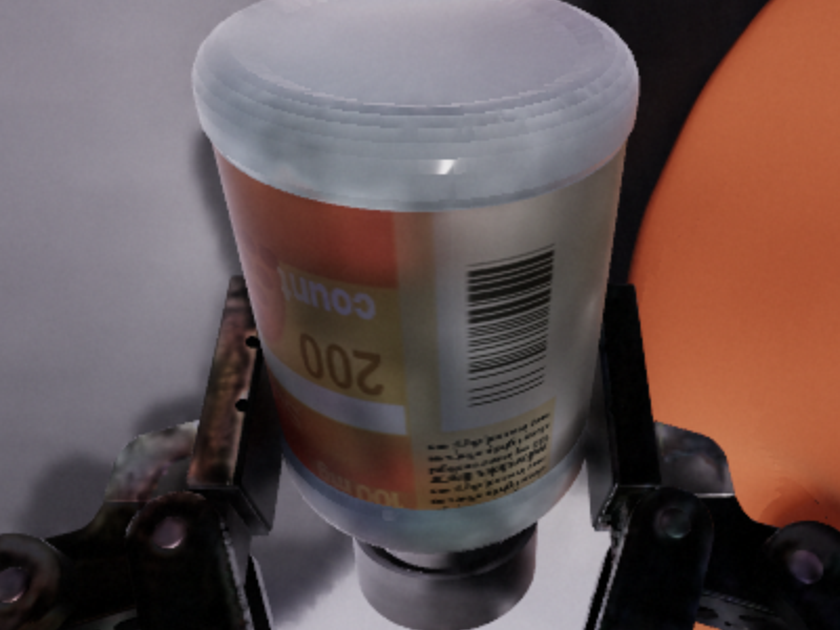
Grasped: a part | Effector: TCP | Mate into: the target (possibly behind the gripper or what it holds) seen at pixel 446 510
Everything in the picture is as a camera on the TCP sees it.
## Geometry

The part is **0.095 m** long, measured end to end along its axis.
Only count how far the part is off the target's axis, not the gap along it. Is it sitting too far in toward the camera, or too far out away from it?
Too far in toward the camera
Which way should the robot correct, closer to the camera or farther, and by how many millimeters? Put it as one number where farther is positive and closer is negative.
+2 mm
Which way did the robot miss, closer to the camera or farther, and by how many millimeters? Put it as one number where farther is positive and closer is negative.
-2 mm
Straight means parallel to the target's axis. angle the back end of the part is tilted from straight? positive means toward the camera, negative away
+11°
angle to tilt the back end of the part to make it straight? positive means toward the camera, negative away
-11°
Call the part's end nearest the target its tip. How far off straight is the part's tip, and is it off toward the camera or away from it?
11°, away from the camera
